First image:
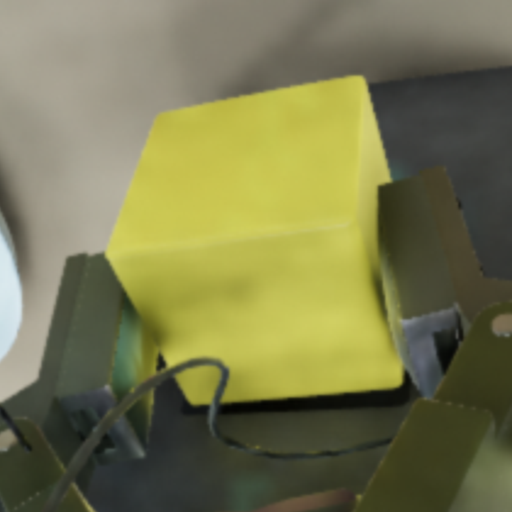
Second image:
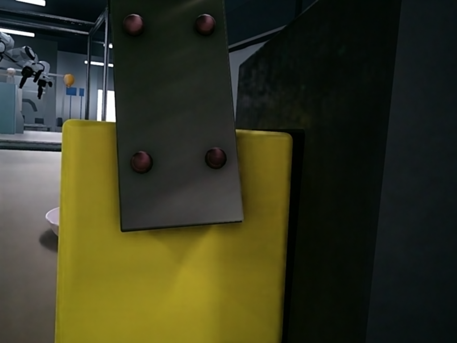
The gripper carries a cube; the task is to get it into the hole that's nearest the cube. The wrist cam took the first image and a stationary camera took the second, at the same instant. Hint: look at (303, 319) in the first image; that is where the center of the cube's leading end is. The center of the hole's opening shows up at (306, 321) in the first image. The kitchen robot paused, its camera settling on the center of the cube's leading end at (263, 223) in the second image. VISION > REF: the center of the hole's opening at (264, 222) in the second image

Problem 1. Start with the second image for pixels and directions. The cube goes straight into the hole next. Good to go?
Not yet. Twist the cube 3° clockwise, as seen from its back end. Then guide it straight in.

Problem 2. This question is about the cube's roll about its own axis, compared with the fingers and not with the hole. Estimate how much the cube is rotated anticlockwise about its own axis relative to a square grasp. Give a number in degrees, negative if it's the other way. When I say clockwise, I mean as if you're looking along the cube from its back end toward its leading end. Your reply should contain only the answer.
-10
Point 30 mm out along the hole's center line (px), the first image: (269, 228)
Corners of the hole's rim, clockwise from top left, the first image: (224, 254), (422, 234), (409, 405), (178, 416)
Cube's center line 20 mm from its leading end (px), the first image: (280, 259)
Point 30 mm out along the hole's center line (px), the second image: (157, 218)
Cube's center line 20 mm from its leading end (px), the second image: (192, 221)
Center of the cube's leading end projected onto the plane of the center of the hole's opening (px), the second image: (264, 223)
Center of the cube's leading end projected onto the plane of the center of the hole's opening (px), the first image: (304, 321)

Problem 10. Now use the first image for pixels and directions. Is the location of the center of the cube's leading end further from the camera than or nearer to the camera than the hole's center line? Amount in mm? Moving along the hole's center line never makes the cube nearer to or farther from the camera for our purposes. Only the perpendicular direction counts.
0.4 mm further

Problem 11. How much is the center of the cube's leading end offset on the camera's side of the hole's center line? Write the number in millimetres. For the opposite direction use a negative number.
-0.4
